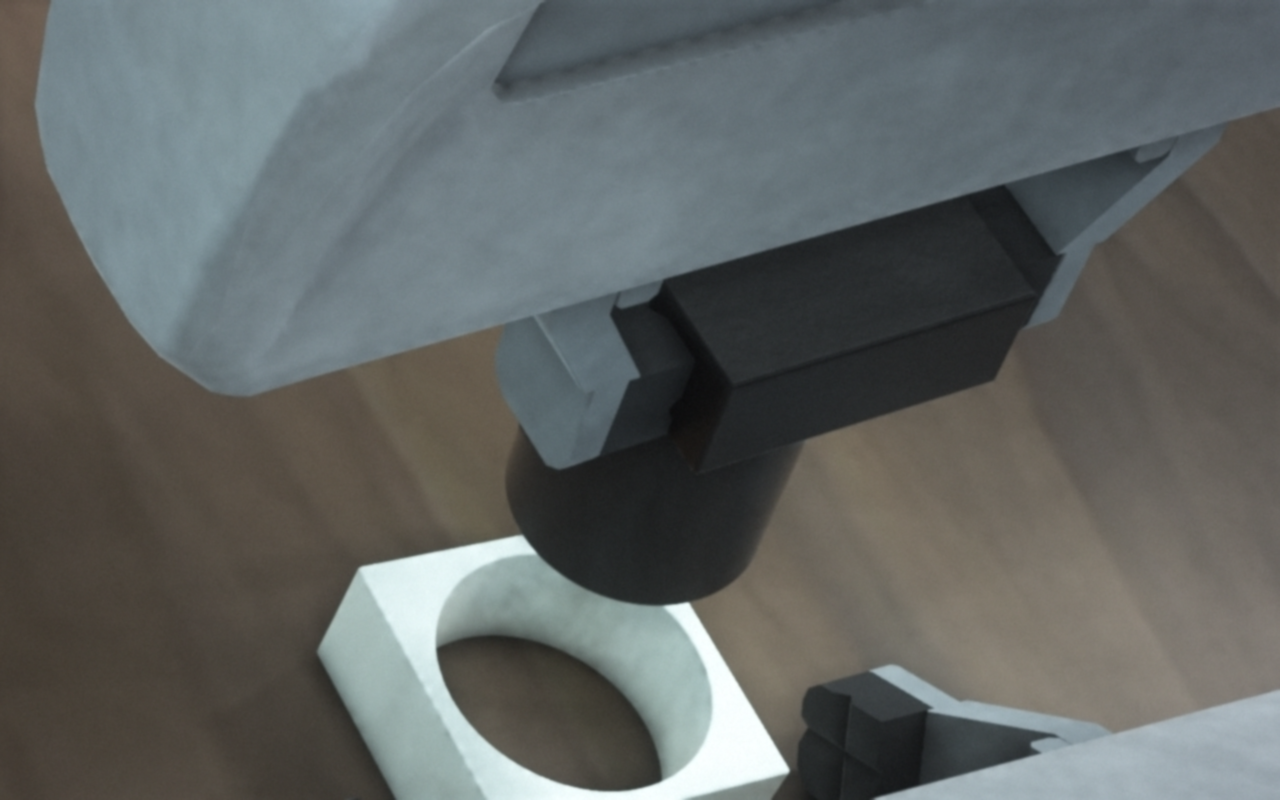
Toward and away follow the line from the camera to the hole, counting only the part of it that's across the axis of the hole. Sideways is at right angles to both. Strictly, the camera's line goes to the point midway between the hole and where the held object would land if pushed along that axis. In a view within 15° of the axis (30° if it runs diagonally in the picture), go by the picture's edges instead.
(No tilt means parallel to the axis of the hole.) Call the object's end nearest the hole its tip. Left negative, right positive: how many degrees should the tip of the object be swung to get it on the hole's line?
-5°
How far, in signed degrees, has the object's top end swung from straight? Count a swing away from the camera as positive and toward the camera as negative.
-7°
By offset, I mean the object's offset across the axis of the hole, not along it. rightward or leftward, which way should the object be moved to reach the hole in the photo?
rightward
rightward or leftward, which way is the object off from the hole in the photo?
leftward
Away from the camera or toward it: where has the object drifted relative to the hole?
Away from it
